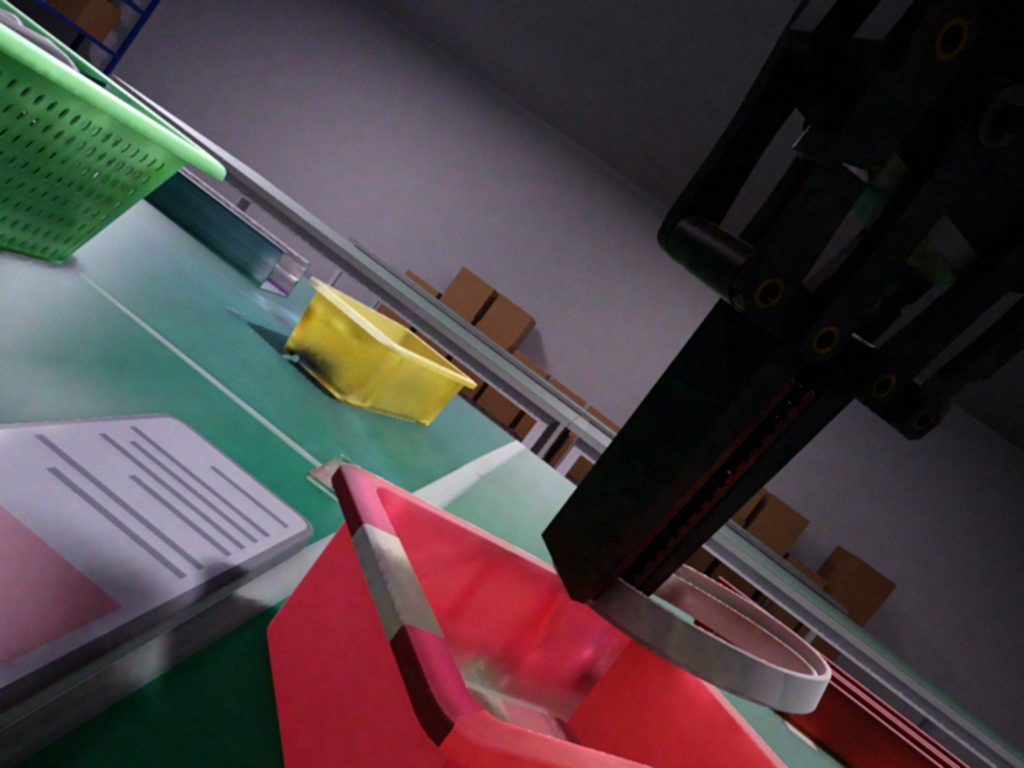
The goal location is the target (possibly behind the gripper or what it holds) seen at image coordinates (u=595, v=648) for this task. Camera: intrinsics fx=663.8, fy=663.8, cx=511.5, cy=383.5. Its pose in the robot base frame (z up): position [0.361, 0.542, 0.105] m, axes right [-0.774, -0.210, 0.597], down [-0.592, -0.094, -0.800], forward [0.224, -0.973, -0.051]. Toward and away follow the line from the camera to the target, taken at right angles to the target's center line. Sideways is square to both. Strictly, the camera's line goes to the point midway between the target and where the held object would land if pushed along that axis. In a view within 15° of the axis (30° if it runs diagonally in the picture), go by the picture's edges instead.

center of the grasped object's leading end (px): [669, 629]
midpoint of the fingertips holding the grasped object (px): [591, 565]
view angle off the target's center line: 74.2°
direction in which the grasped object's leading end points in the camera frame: [-0.44, 0.90, 0.00]
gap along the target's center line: 15.7 mm
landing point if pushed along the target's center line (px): [635, 673]
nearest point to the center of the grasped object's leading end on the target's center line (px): [630, 603]
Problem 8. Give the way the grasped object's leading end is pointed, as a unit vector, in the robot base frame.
[-0.19, 0.01, -0.98]
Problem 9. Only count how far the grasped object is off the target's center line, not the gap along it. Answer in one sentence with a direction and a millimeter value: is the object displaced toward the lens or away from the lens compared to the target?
It is displaced 8.5 mm away from the lens.
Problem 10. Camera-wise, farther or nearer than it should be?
Farther
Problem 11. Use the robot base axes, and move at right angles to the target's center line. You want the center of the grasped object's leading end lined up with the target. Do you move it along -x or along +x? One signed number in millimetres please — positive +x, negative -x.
13.1
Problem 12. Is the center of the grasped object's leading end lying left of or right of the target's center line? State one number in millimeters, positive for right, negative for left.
12.1
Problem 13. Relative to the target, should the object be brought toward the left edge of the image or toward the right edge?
It should be brought toward the left edge.
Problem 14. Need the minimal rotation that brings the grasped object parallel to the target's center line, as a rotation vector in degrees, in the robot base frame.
[0, -11, 0]
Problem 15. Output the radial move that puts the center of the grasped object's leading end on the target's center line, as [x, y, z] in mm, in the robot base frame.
[13.1, 6.8, 0.0]
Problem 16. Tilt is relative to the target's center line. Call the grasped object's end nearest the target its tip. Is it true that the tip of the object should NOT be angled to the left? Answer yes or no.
no
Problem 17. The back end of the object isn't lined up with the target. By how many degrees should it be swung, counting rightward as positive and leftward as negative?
+10.7°
